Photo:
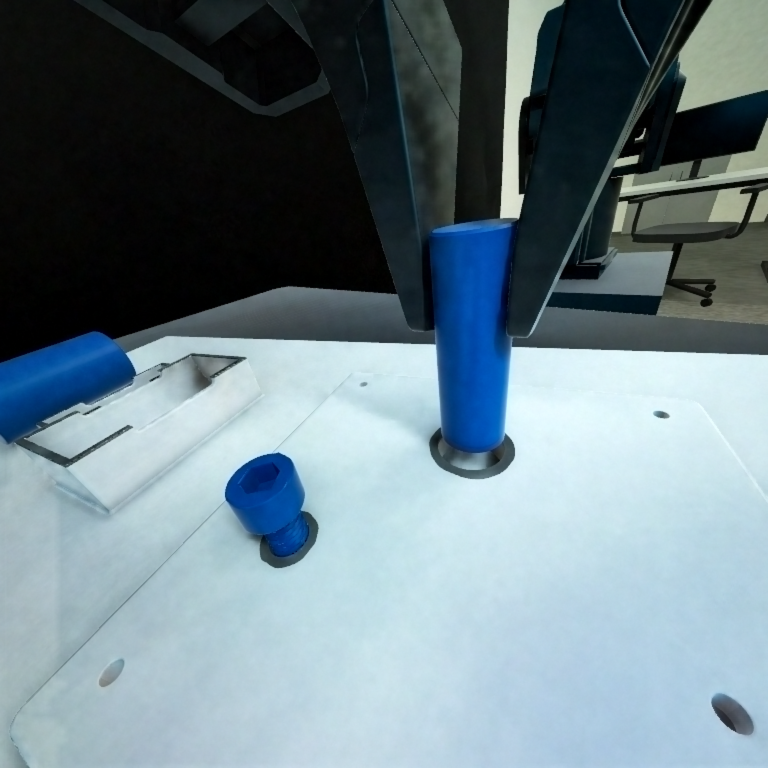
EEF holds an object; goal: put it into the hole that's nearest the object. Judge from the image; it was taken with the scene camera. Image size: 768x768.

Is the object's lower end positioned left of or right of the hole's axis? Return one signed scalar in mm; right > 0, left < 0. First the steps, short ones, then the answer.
Leading end at [472, 432], hole at [470, 445]
Gap along the axis ≈ 3.0 mm
Pushed straight in, it lands at [472, 441]
Its miss has a component of 1.9 px right
Scale that way ≈ 3.87 px/mm
Offset = 1.9 / 3.87 = 0.5 mm
Answer: 0.5
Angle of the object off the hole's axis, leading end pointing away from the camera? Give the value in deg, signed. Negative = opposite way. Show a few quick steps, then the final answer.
If it were straight, the object would be seen about 49° from end-on
It's seen about 48° from end-on
Its back end leans 49 - 48 = 1° closer to the camera, so its leading end points farther from the camera
Answer: 1
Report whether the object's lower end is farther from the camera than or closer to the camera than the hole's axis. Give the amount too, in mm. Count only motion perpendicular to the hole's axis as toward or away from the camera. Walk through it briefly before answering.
Leading end at [472, 432], hole at [470, 445]
Gap along the axis ≈ 3.0 mm
Pushed straight in, it lands at [472, 441]
Its miss has a component of 4.4 px farther from the camera
Scale that way ≈ 2.57 px/mm
Offset = 4.4 / 2.57 = 1.7 mm
Answer: 1.7 mm farther
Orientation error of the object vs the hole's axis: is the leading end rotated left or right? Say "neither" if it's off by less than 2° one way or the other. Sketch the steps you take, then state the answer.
Leading end at [472, 432]
30 mm back along its center line: [472, 326]
If it were straight, that would be at [471, 326]
The difference has a component of 0.6 px right
At about 4.87 px/mm, that's 0.6 / 4.87 = 0.1 mm
Its back end leans asin(0.1 / 30) = 0° that way
Answer: neither
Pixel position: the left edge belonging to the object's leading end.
[441, 431]
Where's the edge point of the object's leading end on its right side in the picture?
[504, 434]
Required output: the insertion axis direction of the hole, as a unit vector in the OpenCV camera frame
[0.16, 0.85, 0.51]
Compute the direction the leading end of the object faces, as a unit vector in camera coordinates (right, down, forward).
[0.15, 0.84, 0.51]
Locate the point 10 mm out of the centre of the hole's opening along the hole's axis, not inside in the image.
[470, 415]
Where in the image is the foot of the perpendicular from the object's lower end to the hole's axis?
[470, 436]
